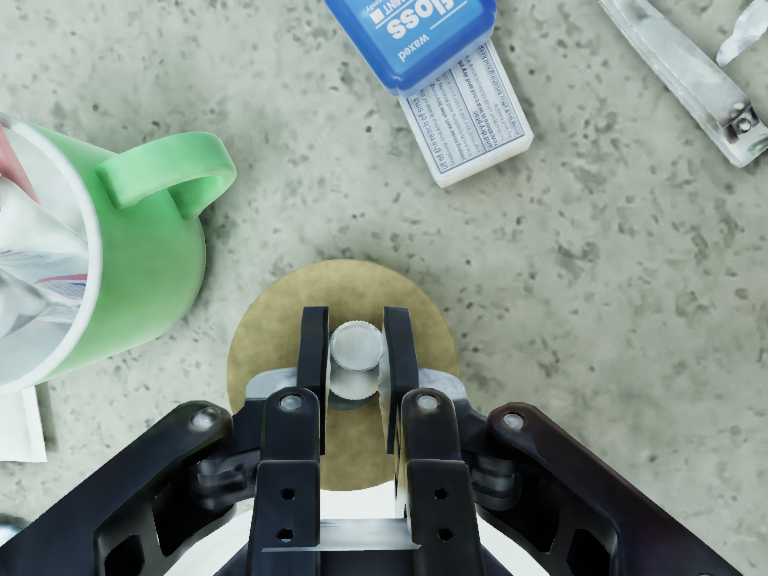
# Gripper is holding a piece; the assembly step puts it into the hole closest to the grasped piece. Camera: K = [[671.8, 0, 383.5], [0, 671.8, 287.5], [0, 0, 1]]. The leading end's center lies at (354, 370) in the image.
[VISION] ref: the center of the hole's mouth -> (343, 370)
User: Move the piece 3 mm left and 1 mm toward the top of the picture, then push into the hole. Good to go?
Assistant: Not yet. Swing the piece's tail end 2° left and 12° toward the bottom of the picture, pivoting on its leading end. Then make that move, and slide it straight in.

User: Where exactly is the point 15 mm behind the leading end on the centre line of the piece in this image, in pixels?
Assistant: (356, 352)

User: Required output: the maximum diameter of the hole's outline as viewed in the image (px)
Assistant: 67 px

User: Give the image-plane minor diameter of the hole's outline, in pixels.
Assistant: 65 px

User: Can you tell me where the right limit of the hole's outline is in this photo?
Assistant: (376, 370)

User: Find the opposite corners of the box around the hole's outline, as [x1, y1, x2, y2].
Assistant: [310, 337, 376, 402]

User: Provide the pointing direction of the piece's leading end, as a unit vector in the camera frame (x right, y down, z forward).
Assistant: [-0.08, 0.45, 0.89]

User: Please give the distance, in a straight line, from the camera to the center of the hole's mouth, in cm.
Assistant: 20.2 cm

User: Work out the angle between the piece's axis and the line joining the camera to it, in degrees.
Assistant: 20°

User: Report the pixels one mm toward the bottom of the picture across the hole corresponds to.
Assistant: 3.4

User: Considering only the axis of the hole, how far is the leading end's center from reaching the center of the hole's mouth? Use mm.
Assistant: Can't tell exactly from nearly end-on: roughly 0 to 15 mm. A side view would settle it.

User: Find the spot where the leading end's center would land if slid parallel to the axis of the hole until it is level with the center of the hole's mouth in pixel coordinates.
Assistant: (354, 372)
